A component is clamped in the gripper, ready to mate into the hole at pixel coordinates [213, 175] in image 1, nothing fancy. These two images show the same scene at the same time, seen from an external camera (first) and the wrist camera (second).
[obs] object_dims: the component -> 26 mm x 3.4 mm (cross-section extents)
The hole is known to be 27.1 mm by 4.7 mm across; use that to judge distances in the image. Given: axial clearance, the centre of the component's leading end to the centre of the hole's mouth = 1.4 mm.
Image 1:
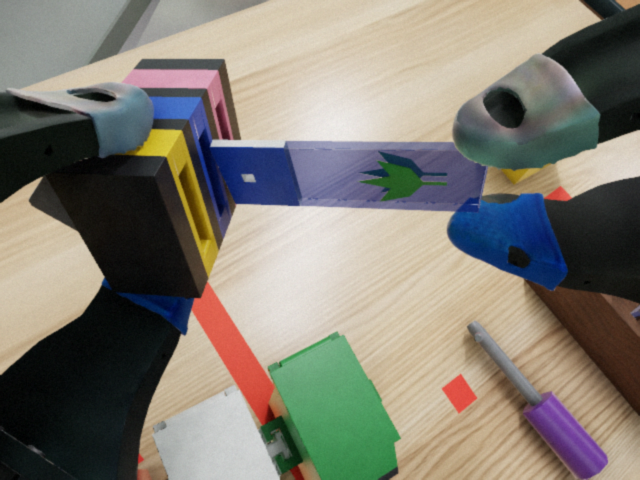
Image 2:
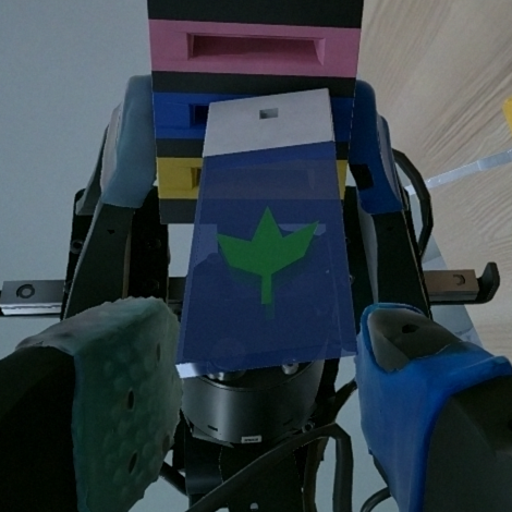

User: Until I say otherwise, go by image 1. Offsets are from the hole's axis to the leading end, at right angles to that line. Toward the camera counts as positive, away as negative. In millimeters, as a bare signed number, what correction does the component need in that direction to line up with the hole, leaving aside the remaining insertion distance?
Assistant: 5.6
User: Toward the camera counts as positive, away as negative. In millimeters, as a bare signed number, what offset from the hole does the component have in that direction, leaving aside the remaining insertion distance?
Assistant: -5.6
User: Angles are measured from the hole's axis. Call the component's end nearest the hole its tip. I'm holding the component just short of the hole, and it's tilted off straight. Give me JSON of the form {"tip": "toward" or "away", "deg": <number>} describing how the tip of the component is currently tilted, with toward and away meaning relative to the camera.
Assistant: {"tip": "away", "deg": 4.2}
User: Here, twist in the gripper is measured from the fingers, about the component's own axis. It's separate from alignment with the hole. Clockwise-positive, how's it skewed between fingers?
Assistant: -6.3°
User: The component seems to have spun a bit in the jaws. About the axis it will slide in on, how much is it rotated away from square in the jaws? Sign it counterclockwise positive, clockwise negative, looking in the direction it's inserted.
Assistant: 6.3°
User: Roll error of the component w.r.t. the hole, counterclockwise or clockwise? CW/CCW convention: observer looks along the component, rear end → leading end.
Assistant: counterclockwise
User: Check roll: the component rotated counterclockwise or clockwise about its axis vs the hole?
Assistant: counterclockwise
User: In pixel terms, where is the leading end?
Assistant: (224, 173)
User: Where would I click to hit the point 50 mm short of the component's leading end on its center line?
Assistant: (388, 177)
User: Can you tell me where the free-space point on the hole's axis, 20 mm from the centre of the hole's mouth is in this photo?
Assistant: (279, 177)
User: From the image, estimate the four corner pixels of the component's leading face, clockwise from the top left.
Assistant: (211, 138), (237, 196), (235, 204), (208, 147)
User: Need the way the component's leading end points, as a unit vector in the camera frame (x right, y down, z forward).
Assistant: [-0.98, -0.05, 0.21]
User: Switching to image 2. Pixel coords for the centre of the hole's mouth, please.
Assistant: (255, 117)
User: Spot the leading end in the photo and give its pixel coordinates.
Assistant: (270, 101)
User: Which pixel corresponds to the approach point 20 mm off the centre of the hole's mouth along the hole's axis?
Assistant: (258, 162)
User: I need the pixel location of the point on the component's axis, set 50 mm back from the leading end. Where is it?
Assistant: (268, 245)
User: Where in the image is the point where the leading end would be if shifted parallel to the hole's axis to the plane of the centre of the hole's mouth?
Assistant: (270, 98)
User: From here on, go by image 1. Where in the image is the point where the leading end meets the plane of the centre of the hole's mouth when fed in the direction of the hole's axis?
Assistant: (219, 173)
